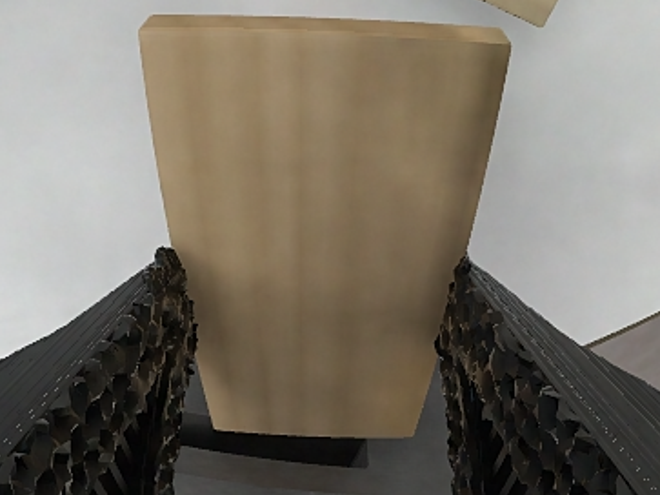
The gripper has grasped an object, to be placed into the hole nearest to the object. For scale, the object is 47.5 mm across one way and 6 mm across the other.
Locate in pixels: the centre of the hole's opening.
(266, 441)
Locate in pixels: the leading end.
(313, 426)
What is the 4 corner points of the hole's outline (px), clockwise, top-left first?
(166, 408), (366, 436), (368, 468), (159, 441)
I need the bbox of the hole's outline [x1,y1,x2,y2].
[159, 408, 368, 468]
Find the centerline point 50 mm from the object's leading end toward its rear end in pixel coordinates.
(316, 292)
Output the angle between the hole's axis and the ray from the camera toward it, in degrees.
31 deg
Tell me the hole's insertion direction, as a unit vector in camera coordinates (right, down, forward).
[-0.23, 0.86, 0.45]
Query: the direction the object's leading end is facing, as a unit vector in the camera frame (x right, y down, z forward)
[-0.04, 0.85, 0.53]
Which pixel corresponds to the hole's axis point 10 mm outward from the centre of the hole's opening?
(272, 421)
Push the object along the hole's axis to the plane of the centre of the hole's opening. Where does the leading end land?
(306, 445)
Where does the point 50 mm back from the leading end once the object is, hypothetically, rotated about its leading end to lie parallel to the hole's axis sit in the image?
(370, 282)
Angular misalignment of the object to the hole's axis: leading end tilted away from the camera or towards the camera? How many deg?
away, 7 deg
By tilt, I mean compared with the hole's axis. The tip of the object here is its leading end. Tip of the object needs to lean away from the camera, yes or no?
No
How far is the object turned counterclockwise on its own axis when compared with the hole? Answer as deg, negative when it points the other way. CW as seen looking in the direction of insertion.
-1
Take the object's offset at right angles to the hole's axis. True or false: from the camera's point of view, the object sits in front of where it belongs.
False
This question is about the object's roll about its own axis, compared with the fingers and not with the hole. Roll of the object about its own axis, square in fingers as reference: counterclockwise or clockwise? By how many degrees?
clockwise, 1 deg
